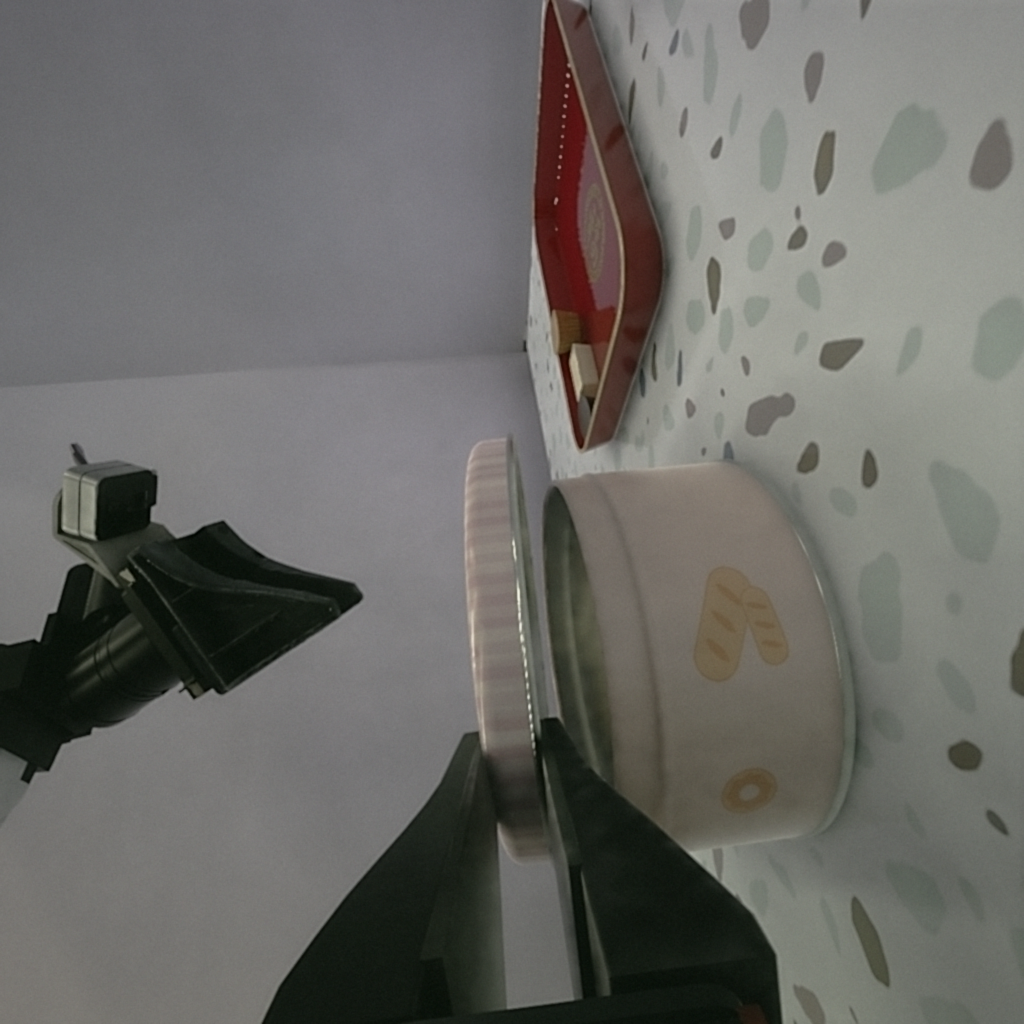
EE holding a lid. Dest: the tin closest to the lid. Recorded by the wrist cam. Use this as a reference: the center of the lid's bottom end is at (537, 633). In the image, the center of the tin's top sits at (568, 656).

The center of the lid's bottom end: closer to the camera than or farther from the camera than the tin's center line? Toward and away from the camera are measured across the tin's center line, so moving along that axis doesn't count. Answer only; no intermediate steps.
Closer

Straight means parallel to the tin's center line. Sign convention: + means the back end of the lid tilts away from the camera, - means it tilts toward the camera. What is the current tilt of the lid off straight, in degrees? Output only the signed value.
+6.7

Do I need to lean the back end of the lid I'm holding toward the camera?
Yes.

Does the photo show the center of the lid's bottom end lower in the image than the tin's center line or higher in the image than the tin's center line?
Higher

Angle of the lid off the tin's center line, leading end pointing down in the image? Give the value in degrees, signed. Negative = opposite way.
+1.0

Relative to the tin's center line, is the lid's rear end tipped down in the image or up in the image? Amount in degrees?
1.0 deg up

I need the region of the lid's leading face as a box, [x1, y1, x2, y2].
[513, 431, 561, 869]

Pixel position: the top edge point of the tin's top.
(545, 486)

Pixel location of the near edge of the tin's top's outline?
(603, 657)

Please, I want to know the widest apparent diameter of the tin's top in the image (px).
386

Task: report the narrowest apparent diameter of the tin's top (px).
53

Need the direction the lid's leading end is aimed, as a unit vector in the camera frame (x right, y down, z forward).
[0.99, -0.11, -0.05]

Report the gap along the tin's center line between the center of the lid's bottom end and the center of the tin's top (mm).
12.5

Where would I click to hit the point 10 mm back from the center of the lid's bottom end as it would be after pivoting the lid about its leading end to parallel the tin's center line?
(508, 636)

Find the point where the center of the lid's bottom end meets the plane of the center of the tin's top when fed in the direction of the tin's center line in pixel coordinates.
(573, 629)

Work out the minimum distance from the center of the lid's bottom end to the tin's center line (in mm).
22.9

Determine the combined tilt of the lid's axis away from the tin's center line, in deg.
6.7
